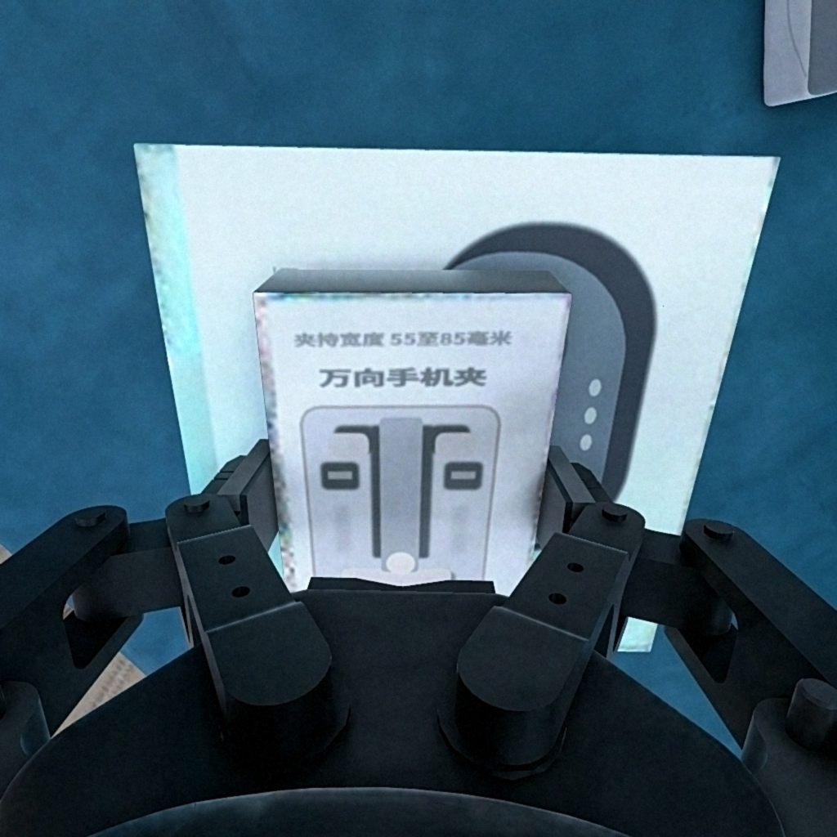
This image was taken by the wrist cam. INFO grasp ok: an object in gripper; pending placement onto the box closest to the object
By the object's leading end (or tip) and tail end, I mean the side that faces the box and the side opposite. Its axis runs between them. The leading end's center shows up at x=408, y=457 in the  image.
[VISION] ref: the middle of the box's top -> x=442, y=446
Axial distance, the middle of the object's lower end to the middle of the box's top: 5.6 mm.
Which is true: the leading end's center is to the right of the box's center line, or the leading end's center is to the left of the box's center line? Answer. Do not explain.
Left
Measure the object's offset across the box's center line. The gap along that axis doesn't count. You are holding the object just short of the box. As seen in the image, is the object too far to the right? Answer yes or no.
No
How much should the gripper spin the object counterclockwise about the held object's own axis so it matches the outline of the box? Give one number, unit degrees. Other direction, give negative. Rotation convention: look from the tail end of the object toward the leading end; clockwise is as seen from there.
-0.3
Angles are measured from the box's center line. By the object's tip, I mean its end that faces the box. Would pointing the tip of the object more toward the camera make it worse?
Yes
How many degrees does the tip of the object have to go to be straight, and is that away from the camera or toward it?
4.6°, away from the camera
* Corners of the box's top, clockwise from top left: x=128, y=139, x=783, y=154, x=655, y=654, x=212, y=642
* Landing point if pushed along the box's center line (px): x=408, y=448
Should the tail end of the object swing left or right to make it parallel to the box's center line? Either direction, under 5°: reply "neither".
neither
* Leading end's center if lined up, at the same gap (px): x=443, y=454
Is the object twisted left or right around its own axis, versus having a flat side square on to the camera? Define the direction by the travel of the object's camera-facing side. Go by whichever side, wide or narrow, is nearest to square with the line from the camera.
Left
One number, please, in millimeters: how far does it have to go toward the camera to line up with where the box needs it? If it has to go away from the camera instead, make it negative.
+1 mm
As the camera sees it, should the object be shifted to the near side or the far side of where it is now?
the near side
